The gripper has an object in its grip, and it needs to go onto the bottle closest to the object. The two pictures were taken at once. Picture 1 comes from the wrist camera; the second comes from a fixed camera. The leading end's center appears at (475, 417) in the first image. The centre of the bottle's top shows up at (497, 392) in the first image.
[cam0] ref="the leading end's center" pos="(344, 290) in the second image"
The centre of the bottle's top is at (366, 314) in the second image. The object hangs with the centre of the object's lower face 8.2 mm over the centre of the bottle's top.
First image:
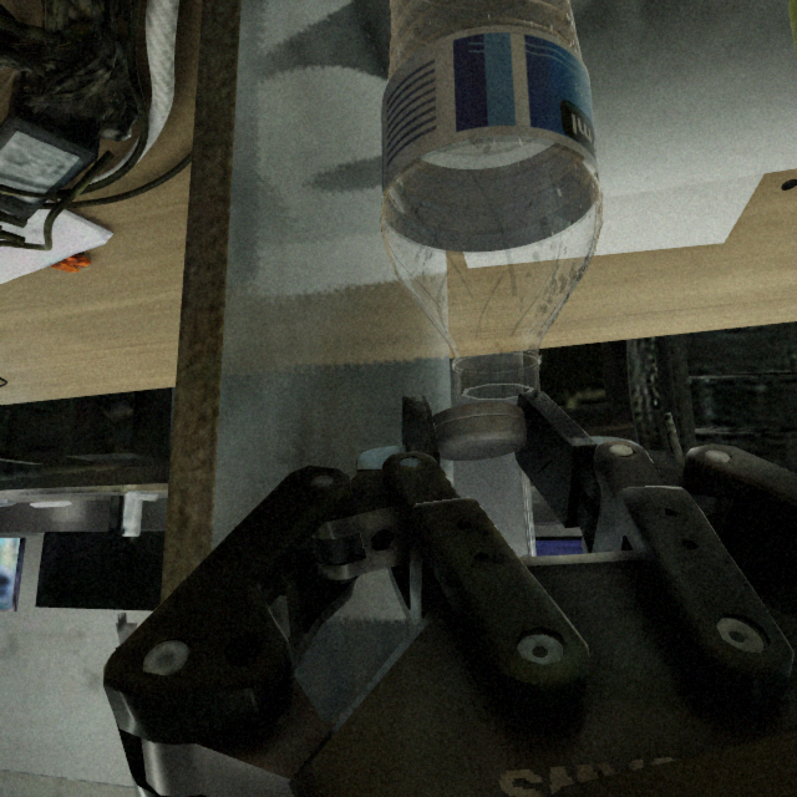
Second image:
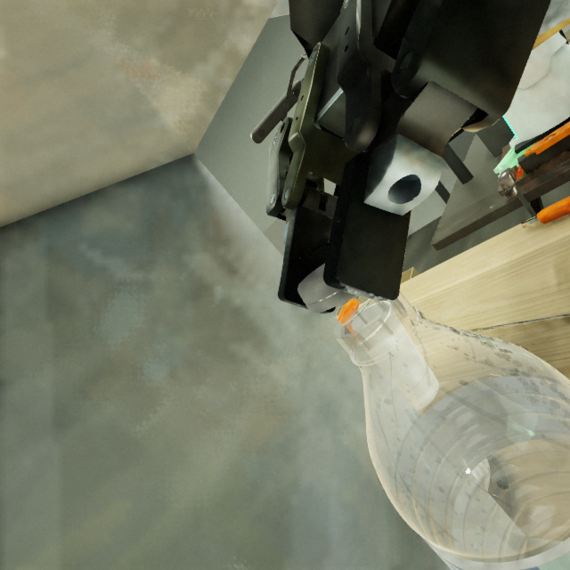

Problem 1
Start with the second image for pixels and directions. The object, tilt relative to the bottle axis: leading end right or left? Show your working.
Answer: Leading end at (344, 290)
10 mm back along its center line: (328, 264)
If it were straight, that would be at (324, 267)
The difference has a component of 4.0 px right
At about 3.1 px/mm, that's 4.0 / 3.1 = 1.3 mm
Its back end leans asin(1.3 / 10) = 7° that way, so its leading end points left
Final answer: left

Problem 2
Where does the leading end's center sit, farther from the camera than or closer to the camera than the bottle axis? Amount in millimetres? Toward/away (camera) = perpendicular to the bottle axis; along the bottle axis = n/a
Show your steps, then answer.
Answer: The second image: leading end at (344, 290), bottle at (366, 314)
The first image: leading end at (475, 417), bottle at (497, 392)
Let g be the gap along the axis, d the offset away from the second image's camera, and s the offset to the right in the second image
s ≈ -0.4 mm
In the second image it looks 10.4 mm out along the axis: 0.95 g + 0.32 d = 10.4
In the first image it looks -6.3 mm across the axis (right is positive): -0.71 d + 0.7 s = -6.3
Solving: g = 8.1 mm, d = 8.5 mm
Final answer: 8.5 mm farther
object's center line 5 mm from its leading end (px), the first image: (477, 434)
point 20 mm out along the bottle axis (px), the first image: (500, 461)
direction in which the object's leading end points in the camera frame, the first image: [-0.08, -0.94, 0.33]
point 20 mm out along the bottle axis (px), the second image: (324, 264)
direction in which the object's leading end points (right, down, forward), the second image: [0.55, 0.83, 0.12]
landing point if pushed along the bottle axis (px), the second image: (360, 308)
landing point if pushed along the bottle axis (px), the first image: (474, 388)

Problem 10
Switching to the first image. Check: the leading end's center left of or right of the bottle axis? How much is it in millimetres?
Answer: 6.5 mm left

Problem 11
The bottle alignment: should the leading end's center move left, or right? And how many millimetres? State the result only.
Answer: 6.5 mm right

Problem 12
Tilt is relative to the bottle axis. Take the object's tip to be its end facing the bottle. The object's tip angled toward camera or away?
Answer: away
